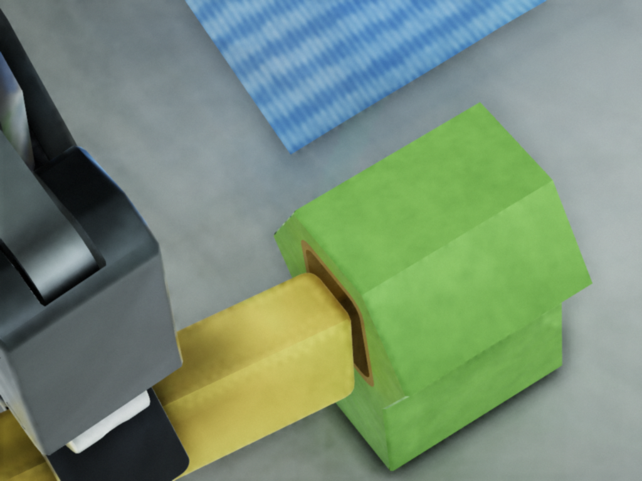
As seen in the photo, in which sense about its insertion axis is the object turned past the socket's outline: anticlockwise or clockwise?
anticlockwise
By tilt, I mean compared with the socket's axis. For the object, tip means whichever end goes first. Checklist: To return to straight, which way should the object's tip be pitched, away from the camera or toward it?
The tip should be pitched 5° toward the camera.
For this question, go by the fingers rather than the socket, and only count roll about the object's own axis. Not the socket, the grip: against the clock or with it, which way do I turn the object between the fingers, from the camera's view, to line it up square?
against
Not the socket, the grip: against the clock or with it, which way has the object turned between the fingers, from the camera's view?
with
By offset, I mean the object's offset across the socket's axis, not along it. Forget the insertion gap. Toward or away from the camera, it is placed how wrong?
Too far away from the camera
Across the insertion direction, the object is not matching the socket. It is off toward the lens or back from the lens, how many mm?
Back from the lens, 1.9 mm.
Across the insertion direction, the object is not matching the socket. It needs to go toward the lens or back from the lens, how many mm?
Toward the lens, 1.9 mm.
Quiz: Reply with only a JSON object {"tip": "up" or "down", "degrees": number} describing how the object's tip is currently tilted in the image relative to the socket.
{"tip": "down", "degrees": 6}
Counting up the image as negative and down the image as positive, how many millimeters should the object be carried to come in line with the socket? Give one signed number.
-2.4 mm
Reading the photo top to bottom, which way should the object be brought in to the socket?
Toward the top
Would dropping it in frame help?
No
